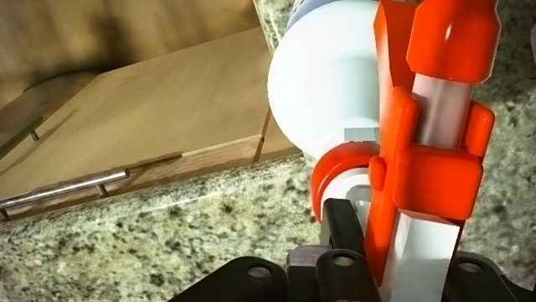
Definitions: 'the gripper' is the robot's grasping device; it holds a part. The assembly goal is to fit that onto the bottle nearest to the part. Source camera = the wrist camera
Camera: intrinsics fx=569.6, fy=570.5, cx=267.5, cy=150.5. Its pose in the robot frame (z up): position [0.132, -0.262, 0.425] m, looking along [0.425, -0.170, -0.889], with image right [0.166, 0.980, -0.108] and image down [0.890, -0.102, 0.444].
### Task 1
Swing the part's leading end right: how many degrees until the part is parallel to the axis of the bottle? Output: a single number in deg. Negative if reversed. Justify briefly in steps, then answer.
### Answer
Leading end at (356, 184)
50 mm back along its center line: (379, 255)
If it were straight, that would be at (361, 274)
The difference has a component of 18.3 px right
At about 3.67 px/mm, that's 18.3 / 3.67 = 5.0 mm
Its back end leans asin(5.0 / 50) = 6° that way, so its leading end points left
Answer: 6

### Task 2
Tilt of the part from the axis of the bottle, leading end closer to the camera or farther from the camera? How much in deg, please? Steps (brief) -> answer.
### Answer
If it were straight, the part would be seen about 30° from end-on
It's seen about 24° from end-on
Its back end leans 30 - 24 = 6° closer to the camera, so its leading end points farther from the camera
Answer: 6 degrees farther

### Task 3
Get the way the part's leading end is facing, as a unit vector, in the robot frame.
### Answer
[0.11, -0.10, -0.99]

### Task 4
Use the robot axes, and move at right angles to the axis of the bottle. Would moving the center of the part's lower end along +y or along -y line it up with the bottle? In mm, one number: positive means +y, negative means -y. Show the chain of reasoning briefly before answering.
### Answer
Move right ≈ 1.1 mm, along [0.04, 1.00, 0.00]
Move farther from the camera ≈ -3.3 mm, along [1.00, -0.04, 0.00]
y: 1.1 × 1.0 + -3.3 × -0.04 = 1.2 mm
Answer: 1.2

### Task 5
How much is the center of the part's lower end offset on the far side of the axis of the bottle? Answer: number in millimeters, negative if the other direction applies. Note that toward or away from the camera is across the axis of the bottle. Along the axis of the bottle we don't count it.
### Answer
3.3

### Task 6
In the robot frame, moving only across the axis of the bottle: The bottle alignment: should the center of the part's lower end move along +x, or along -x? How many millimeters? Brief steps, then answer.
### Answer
Move right ≈ 1.1 mm, along [0.04, 1.00, 0.00]
Move farther from the camera ≈ -3.3 mm, along [1.00, -0.04, 0.00]
x: 1.1 × 0.04 + -3.3 × 1.0 = -3.3 mm
Answer: 3.3 mm -x

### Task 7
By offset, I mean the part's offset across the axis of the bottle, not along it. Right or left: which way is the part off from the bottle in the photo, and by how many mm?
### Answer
Left, 1.1 mm

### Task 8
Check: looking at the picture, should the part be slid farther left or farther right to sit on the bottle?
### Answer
Farther right

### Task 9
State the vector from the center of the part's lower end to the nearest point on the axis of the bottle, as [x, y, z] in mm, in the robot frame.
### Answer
[-3.2, 1.3, 0.0]
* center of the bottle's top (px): (358, 173)
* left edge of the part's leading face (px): (310, 189)
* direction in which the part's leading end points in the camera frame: [0.02, -0.33, 0.94]
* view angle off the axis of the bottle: 29 degrees
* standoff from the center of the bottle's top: 2.6 mm
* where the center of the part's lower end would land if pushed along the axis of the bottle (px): (356, 181)
